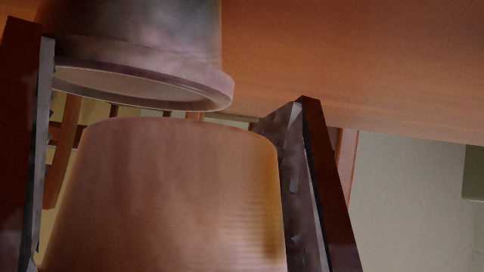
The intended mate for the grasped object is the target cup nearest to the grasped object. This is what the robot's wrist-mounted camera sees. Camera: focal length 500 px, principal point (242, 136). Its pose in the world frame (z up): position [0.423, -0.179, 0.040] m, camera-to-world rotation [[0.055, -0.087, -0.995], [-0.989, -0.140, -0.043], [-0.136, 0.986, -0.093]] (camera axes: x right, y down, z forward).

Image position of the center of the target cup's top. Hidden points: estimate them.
(123, 91)
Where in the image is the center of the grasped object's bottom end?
(182, 137)
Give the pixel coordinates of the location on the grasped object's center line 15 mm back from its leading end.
(172, 233)
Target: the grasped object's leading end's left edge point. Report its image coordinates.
(83, 126)
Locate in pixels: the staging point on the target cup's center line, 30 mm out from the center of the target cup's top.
(97, 252)
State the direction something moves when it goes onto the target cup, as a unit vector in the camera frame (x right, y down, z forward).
[0.14, -0.99, 0.09]
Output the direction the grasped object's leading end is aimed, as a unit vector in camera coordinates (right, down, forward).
[0.08, -0.98, 0.20]
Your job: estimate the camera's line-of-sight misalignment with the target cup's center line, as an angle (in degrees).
82°
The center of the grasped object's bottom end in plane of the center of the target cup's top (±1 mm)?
No
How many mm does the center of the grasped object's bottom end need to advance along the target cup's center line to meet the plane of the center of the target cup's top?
8 mm
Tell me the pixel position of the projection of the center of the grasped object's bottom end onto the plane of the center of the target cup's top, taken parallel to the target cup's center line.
(189, 87)
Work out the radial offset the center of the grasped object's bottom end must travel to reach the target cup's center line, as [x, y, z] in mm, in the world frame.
[-14.7, 13.3, 0.0]
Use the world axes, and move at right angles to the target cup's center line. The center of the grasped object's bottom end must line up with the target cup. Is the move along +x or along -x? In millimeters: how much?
-x, 15 mm
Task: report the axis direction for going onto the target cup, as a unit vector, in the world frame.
[0.00, 0.00, -1.00]
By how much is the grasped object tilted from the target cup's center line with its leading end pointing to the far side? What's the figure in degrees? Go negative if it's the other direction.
7
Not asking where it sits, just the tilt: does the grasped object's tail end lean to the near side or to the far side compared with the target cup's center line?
Near side
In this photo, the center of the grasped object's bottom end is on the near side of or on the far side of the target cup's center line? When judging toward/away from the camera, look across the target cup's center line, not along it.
Near side
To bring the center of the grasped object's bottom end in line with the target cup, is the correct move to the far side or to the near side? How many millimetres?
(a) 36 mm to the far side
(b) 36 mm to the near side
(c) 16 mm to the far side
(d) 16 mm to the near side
c
